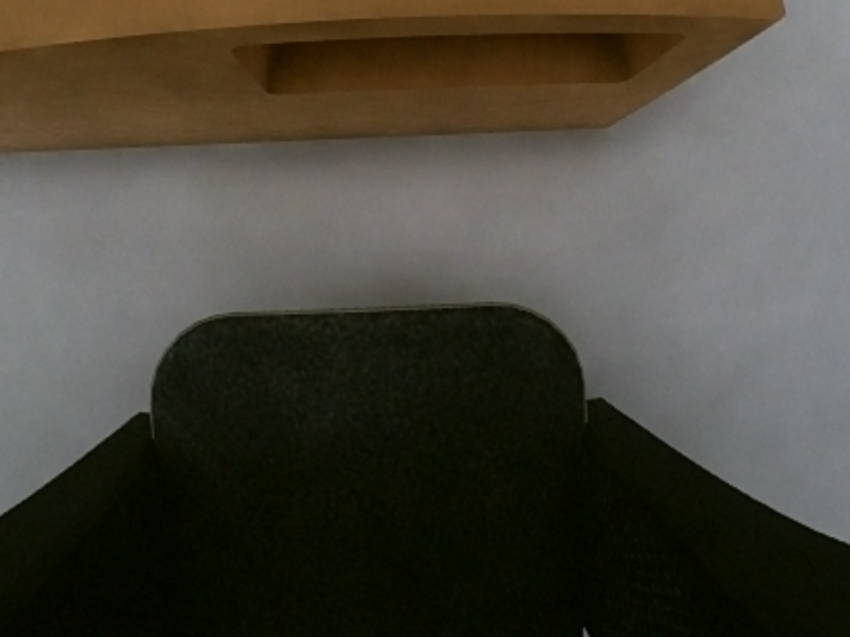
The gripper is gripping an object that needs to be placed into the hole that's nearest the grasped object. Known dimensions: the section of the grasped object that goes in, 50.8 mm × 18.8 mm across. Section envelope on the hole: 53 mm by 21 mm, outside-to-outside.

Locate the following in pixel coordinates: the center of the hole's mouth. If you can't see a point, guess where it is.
(460, 64)

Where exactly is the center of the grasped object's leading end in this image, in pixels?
(362, 306)

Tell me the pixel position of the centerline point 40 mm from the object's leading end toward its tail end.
(379, 592)

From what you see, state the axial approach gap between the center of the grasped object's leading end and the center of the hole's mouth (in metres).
0.0293 m

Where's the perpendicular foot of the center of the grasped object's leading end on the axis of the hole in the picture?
(474, 304)

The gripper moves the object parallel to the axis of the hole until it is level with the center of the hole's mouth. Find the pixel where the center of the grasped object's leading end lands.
(355, 79)

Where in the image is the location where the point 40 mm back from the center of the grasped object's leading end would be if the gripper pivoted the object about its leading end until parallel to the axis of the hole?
(376, 582)

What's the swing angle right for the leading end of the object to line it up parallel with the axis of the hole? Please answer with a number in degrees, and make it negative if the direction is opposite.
1

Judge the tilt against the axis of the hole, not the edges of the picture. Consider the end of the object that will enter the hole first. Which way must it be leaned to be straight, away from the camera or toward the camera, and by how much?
Toward the camera, 4°

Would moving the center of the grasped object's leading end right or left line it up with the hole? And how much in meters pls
Right, 0.0136 m

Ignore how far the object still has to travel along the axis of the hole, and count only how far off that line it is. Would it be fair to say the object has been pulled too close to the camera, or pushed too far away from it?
pushed
